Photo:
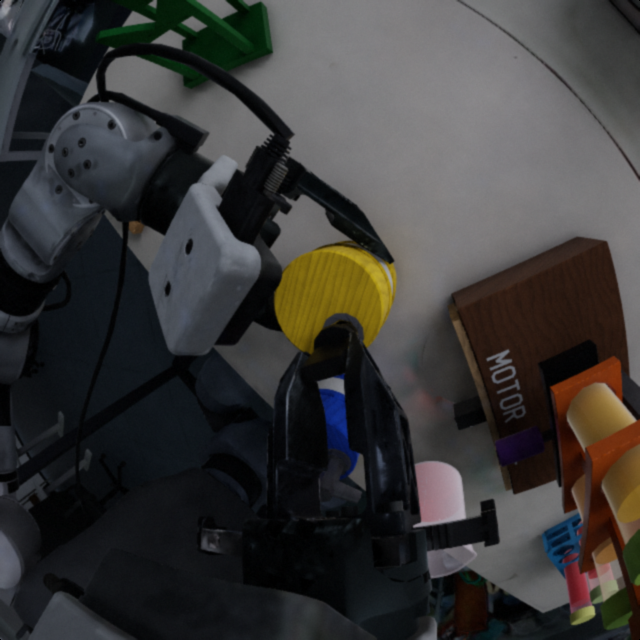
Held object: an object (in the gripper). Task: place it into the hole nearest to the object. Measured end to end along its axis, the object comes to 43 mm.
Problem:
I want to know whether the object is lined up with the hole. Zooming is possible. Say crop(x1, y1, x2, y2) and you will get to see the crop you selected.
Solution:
crop(300, 280, 400, 380)
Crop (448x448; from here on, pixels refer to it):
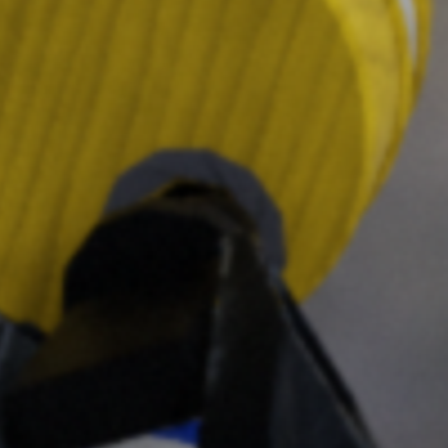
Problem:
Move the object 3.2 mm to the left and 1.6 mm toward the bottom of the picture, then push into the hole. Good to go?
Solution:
Yes. It's already straight, so go ahead.
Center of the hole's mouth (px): (192, 239)
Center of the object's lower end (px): (217, 233)
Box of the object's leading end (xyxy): [173, 190, 261, 274]
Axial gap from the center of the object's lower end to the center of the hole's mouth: 1.3 mm
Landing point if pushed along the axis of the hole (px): (219, 229)
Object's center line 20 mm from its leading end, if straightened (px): (172, 298)
